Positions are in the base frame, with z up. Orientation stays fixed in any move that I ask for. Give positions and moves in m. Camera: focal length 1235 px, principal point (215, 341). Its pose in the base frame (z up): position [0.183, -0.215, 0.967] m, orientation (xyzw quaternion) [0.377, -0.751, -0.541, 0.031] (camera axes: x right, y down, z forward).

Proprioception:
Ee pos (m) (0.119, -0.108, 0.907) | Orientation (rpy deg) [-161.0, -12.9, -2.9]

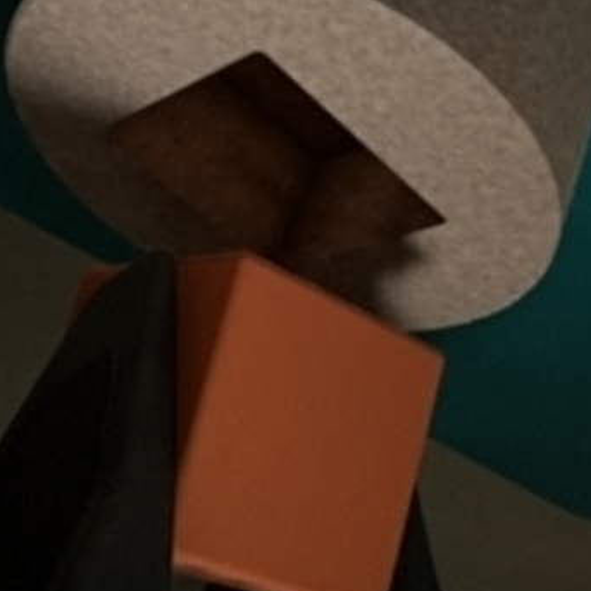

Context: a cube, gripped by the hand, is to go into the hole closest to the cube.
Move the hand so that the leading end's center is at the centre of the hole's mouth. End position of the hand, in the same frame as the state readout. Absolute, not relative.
(0.124, -0.106, 0.892)
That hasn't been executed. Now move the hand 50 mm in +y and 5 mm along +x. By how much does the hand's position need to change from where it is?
(0.005, 0.050, 0.000)
